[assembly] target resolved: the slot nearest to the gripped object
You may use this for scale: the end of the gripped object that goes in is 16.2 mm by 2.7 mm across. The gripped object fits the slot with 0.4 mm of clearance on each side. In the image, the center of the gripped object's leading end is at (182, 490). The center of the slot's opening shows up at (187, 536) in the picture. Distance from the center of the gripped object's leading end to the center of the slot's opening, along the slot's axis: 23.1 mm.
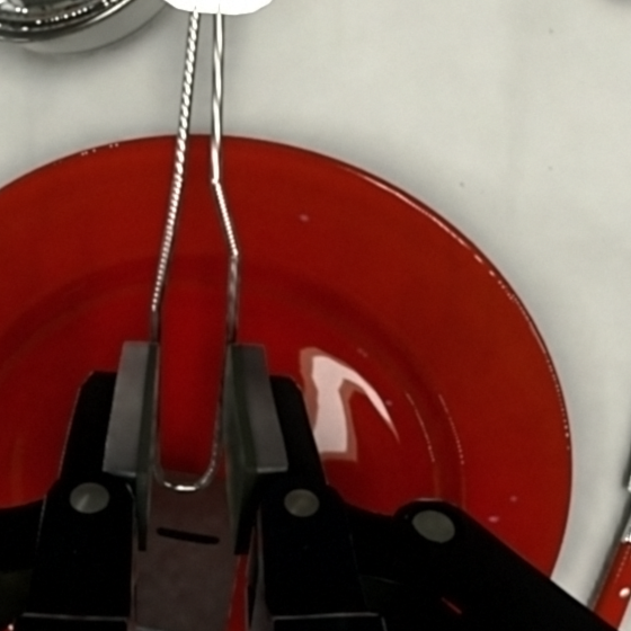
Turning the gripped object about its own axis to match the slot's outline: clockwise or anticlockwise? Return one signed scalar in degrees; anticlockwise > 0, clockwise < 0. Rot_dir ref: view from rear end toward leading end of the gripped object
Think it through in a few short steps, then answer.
Across its leading end, its midline runs from (161, 489) to (203, 491)
Matched to the slot, that would run from (162, 487) to (203, 494)
So it's rolled about 10° anticlockwise
So: -10
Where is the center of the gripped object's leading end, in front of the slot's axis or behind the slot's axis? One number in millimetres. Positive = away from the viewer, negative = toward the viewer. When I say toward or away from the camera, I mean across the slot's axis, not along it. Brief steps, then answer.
Leading end at (182, 490), slot at (187, 536)
Gap along the axis ≈ 23.1 mm
Pushed straight in, it lands at (177, 557)
Its miss has a component of 21.9 px toward the viewer
Scale that way ≈ 2.69 px/mm
Offset = 21.9 / 2.69 = 8.1 mm
So: -8.1
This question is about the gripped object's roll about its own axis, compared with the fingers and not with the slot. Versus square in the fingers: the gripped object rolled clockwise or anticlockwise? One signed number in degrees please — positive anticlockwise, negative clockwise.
-1
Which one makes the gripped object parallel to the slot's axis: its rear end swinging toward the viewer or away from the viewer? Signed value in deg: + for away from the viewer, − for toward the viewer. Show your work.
If it were straight, the gripped object would be seen about 50° from end-on
It's seen about 51° from end-on
Its rear end leans 51 - 50 = 1° away from the viewer, so its leading end points toward the viewer
So: -1
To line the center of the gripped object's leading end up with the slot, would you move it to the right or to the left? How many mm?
2.2 mm right
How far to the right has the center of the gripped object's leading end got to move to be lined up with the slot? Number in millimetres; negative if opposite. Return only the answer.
+2.2
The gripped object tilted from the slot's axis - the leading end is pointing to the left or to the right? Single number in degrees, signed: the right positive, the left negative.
0
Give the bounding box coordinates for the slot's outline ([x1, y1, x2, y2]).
[156, 527, 219, 544]
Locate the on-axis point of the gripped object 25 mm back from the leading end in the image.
(189, 398)
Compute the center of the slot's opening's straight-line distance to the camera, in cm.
16.3 cm
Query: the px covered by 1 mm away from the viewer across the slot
2.6
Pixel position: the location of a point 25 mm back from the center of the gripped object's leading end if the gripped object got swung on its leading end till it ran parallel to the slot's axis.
(189, 400)
